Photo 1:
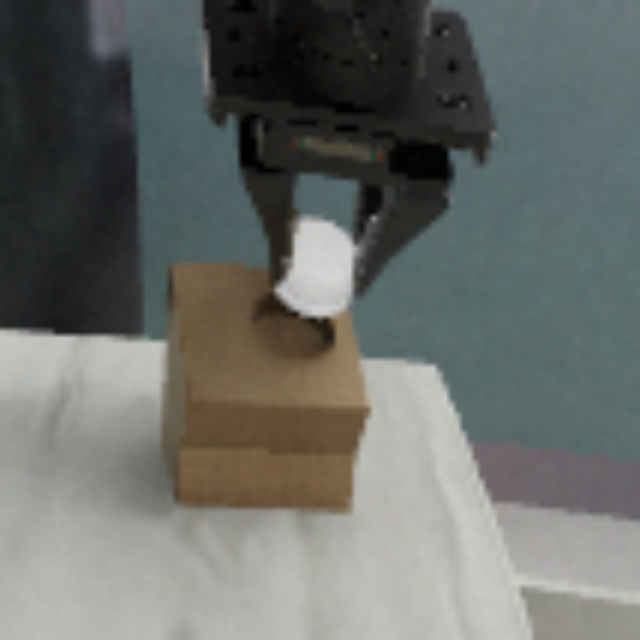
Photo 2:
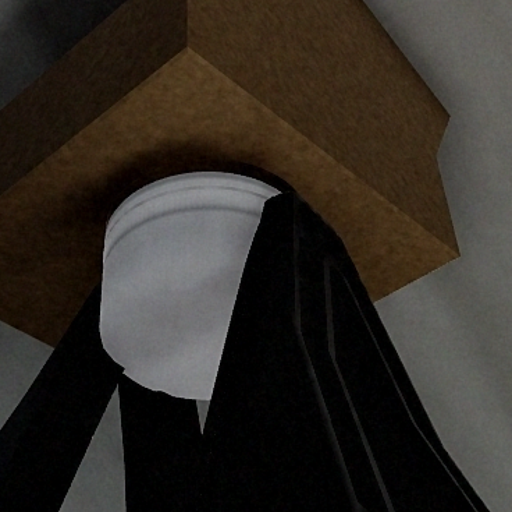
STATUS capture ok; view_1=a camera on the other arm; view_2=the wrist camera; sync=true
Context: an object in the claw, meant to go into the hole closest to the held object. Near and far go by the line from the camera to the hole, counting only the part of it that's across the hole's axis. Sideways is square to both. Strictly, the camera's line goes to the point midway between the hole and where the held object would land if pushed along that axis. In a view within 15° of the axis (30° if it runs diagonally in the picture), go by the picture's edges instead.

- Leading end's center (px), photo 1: (311, 286)
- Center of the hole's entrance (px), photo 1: (292, 325)
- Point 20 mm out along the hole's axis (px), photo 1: (299, 286)
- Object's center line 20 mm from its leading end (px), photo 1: (318, 246)
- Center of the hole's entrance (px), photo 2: (207, 230)
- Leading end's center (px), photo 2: (206, 240)
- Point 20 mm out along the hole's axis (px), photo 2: (209, 324)
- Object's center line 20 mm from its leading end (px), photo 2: (209, 346)
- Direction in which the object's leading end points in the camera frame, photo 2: [0.00, -0.71, 0.70]
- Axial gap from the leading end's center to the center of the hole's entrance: 12.2 mm
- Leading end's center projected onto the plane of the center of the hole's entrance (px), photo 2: (205, 185)
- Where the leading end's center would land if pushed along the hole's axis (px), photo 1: (307, 309)
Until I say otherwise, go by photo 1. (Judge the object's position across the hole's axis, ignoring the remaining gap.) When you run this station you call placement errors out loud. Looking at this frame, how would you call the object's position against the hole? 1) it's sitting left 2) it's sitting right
2
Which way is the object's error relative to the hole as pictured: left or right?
Right
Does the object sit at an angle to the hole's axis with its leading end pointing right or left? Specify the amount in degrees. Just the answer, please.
0°
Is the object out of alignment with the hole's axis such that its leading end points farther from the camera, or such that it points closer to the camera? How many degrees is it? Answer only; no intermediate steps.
0°
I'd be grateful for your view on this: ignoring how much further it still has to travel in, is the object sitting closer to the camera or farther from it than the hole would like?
farther
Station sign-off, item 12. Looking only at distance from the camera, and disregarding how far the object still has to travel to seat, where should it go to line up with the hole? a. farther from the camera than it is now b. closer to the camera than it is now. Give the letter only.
b
